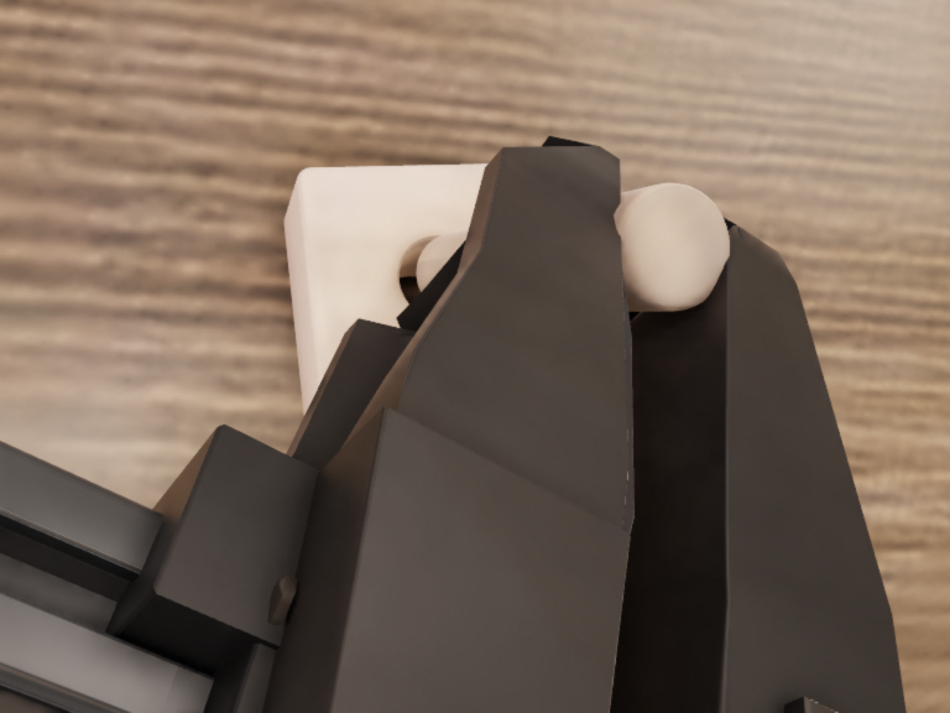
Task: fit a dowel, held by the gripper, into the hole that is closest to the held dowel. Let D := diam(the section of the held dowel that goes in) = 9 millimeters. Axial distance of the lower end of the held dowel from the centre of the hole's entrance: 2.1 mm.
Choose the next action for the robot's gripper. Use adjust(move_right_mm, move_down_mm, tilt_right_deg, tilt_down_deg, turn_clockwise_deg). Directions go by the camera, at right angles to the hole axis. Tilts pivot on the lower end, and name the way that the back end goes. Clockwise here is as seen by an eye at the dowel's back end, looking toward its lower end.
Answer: adjust(-0.8, -0.2, -4, -14, 0)
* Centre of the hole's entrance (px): (442, 277)
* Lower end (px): (453, 273)
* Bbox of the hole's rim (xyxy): [399, 235, 484, 319]
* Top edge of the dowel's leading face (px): (457, 234)
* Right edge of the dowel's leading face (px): (491, 277)
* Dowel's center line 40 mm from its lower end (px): (614, 246)
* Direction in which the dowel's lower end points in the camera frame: [-0.33, -0.02, 0.94]
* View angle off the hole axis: 22.7 degrees
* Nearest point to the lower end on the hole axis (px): (446, 271)
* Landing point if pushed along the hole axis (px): (449, 279)
